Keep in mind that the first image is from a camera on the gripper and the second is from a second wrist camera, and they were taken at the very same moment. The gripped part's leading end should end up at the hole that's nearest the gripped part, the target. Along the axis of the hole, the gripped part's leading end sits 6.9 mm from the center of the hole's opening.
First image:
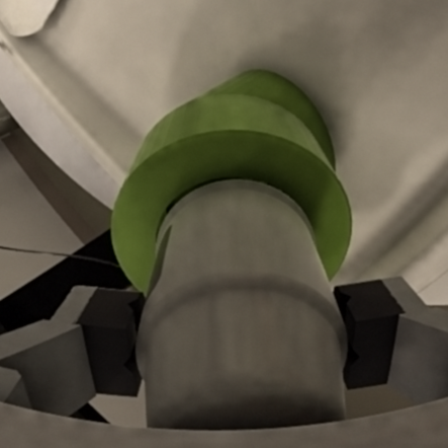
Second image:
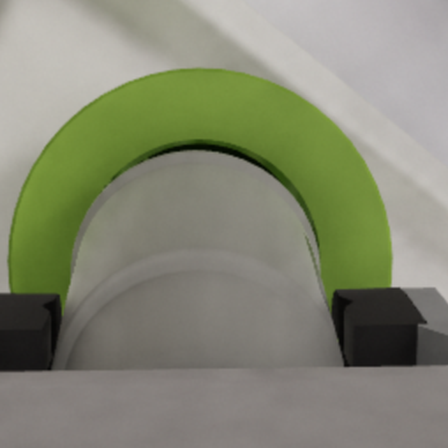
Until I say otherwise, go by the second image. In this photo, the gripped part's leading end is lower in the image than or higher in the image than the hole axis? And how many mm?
Lower, 1.3 mm

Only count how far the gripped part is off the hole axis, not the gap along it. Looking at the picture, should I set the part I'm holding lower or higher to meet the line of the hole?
higher

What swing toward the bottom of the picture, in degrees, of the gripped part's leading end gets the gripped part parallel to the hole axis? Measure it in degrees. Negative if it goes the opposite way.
12
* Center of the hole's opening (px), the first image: (232, 243)
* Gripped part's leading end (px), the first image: (236, 253)
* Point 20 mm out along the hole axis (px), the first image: (234, 286)
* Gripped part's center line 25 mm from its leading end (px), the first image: (238, 296)
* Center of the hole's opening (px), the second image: (199, 259)
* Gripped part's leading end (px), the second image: (195, 270)
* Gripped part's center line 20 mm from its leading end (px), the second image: (196, 309)
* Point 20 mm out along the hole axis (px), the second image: (199, 270)
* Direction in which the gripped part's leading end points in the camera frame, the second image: [0.00, -0.16, 0.99]
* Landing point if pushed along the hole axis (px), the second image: (195, 266)
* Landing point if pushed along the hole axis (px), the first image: (235, 240)
